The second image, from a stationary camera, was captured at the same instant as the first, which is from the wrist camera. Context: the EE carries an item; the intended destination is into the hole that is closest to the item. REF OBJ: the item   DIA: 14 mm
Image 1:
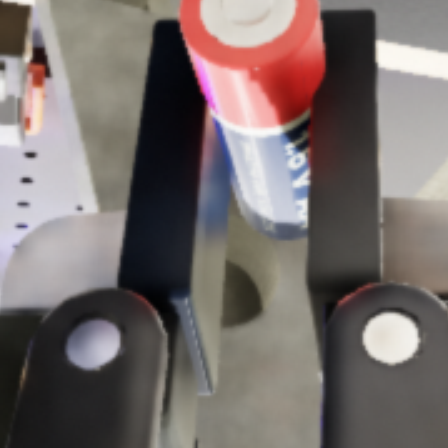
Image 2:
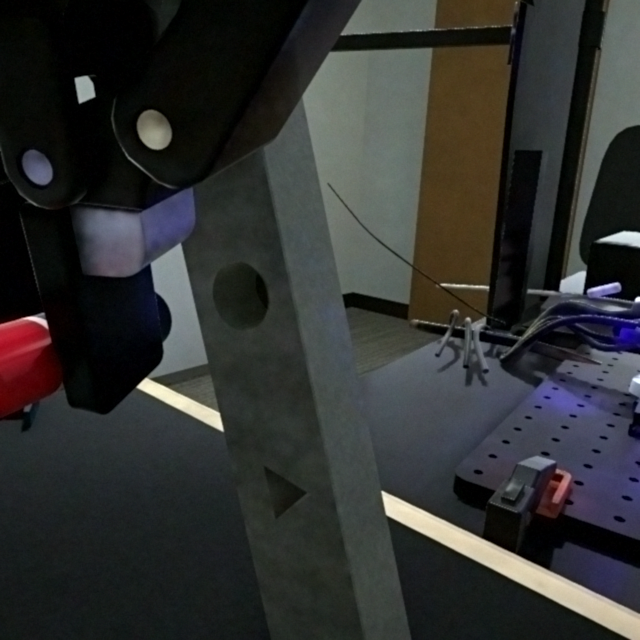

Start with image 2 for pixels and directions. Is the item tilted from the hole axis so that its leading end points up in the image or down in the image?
Up
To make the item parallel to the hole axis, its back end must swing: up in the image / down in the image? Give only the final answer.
Up
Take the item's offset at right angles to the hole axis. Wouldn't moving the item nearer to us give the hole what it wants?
Yes
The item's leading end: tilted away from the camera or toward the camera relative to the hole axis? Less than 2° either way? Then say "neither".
Away
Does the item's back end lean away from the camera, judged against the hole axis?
No
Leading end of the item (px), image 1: (288, 193)
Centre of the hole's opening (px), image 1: (222, 269)
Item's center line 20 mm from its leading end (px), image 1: (275, 131)
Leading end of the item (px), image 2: (146, 317)
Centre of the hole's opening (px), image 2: (239, 296)
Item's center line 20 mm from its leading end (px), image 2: (89, 337)
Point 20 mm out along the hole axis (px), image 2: (186, 310)
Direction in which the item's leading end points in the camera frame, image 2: [0.28, -0.20, 0.94]
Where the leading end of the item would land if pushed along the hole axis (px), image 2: (221, 298)
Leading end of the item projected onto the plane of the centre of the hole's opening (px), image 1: (261, 261)
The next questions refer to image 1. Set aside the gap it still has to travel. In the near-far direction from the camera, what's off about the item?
It's too far from the camera.
